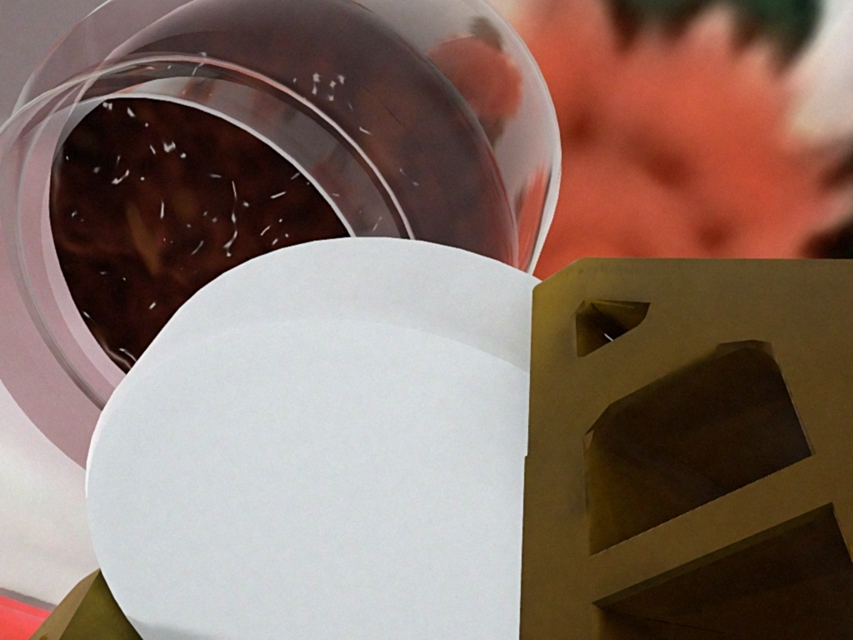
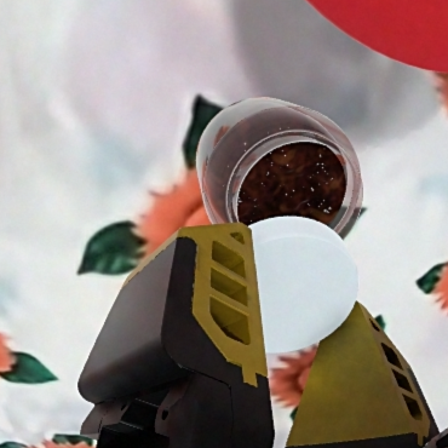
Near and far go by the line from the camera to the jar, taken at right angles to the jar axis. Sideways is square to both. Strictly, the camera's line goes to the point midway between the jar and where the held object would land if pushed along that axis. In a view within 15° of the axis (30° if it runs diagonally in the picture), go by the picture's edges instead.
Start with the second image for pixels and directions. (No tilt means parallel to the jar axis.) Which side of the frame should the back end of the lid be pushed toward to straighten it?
Right
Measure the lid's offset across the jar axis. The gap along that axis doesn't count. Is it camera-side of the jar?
No.
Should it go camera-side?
Yes.
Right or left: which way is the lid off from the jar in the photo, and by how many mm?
Left, 22 mm
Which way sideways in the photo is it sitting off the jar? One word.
left
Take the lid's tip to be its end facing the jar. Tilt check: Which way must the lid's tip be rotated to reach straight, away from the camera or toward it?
The tip must be rotated 2° away from the camera.
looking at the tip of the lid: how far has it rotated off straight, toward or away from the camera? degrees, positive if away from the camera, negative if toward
-2°
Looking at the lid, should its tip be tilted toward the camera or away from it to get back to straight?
away
